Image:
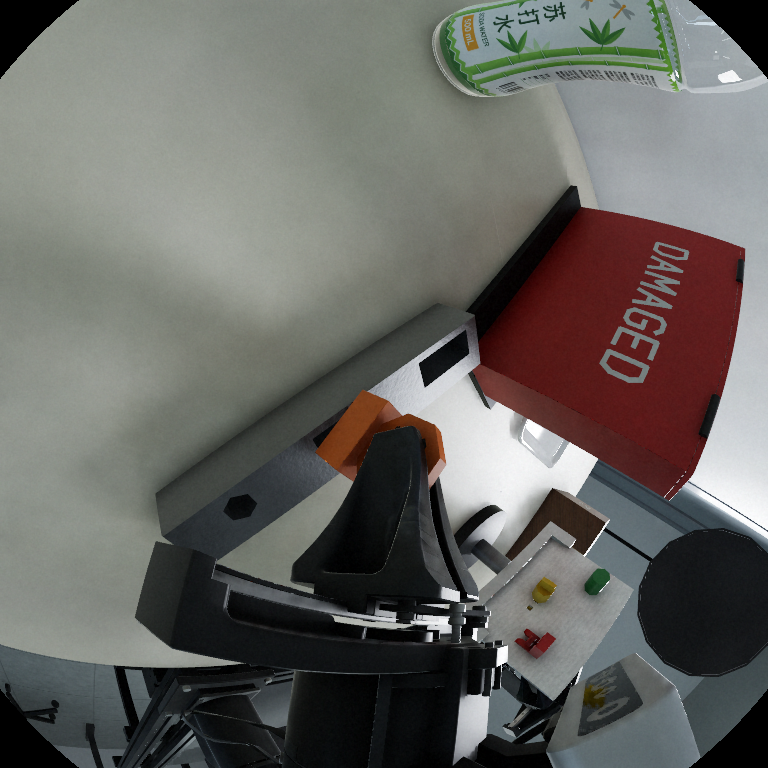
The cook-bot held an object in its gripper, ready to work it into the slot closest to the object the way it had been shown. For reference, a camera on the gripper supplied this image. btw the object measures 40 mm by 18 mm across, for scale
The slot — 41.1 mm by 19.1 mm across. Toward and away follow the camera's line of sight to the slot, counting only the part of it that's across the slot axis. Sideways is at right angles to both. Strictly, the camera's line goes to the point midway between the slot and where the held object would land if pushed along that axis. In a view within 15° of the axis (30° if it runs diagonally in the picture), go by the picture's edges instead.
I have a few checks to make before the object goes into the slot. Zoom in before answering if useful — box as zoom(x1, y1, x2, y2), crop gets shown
zoom(220, 320, 460, 560)
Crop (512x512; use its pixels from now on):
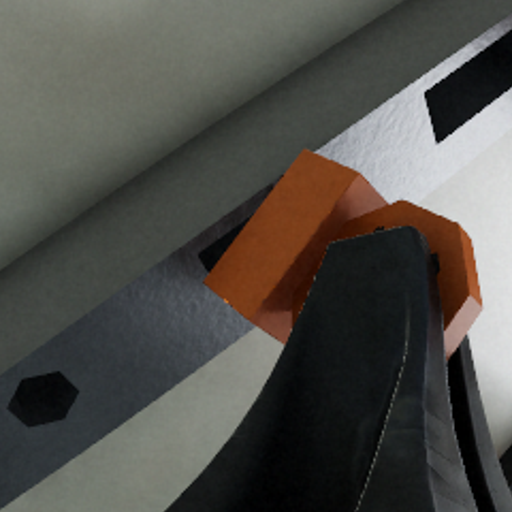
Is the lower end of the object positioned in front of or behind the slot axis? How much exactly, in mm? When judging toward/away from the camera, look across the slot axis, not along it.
4.8 mm in front
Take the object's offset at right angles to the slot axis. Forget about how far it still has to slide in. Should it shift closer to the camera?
No
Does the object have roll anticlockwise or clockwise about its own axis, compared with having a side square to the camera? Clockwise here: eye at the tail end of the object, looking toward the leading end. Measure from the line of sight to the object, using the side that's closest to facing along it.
clockwise
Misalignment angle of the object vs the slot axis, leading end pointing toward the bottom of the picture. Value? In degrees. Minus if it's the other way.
8
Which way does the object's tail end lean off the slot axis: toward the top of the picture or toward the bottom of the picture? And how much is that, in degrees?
8 deg up
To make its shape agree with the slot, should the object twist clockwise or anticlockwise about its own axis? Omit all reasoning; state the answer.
clockwise
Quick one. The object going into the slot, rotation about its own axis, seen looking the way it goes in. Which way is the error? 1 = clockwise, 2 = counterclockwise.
2
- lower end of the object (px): (275, 233)
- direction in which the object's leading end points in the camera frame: [-0.62, -0.23, 0.75]
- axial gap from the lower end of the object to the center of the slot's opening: 4.6 mm
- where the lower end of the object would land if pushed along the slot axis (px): (265, 224)
